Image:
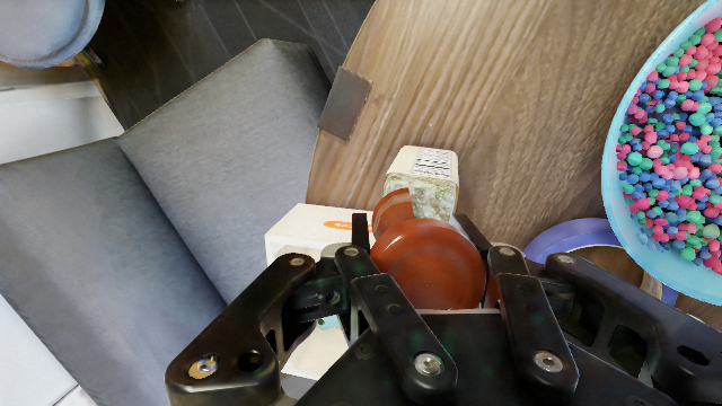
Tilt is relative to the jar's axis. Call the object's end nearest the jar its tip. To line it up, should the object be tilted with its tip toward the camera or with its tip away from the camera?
Tilt it 11° with its tip toward the camera.
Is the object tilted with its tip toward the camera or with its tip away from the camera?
It's tilted 11° with its tip away from the camera.
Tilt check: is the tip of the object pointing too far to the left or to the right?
left
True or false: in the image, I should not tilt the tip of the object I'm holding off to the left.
True
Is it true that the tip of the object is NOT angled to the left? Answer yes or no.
no
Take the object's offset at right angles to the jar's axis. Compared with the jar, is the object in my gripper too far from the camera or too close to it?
It's too close to the camera.
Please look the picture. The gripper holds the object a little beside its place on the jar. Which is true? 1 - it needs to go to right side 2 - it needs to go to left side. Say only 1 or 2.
2
